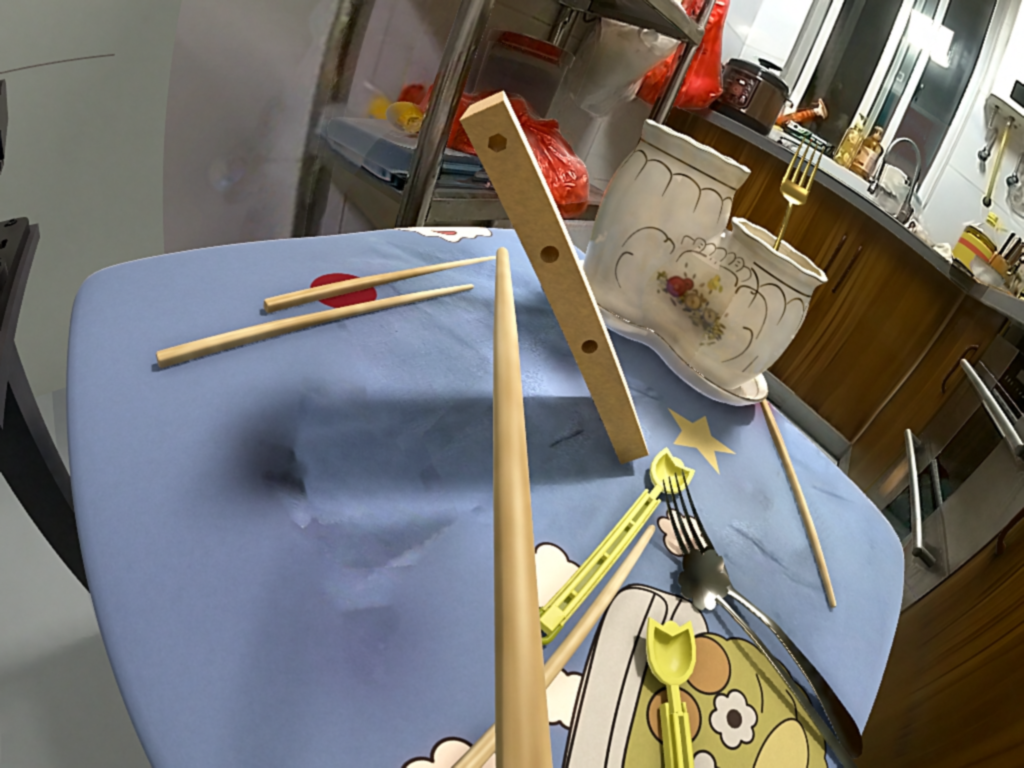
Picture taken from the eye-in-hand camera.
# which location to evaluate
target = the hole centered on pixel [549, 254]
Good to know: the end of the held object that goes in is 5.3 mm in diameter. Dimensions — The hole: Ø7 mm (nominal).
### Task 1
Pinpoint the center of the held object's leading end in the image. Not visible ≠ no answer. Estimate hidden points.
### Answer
[502, 251]
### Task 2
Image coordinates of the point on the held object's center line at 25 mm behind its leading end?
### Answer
[503, 285]
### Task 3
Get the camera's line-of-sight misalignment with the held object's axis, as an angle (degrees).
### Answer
23
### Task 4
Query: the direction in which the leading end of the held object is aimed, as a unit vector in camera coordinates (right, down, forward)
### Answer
[-0.03, -0.64, 0.77]
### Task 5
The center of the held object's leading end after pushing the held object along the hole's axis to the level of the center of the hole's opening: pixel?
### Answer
[502, 234]
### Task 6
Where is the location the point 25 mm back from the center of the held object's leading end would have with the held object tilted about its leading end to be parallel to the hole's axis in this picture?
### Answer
[502, 285]
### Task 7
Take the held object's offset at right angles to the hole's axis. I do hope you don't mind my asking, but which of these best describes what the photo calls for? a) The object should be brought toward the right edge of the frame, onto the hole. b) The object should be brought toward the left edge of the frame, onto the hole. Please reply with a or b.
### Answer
a
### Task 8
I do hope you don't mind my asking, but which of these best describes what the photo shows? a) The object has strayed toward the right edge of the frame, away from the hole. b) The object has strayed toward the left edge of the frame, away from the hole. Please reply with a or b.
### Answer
b
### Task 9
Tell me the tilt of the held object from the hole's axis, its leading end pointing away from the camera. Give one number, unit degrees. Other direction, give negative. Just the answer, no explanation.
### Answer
-1
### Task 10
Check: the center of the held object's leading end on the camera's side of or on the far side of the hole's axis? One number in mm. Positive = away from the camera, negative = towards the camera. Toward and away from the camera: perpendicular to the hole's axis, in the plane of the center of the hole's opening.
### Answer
-10.3
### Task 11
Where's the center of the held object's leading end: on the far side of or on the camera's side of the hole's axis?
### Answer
camera's side
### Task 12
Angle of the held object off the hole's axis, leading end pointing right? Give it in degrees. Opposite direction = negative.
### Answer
-1
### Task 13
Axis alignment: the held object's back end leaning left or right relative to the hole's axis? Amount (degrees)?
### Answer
1 deg right
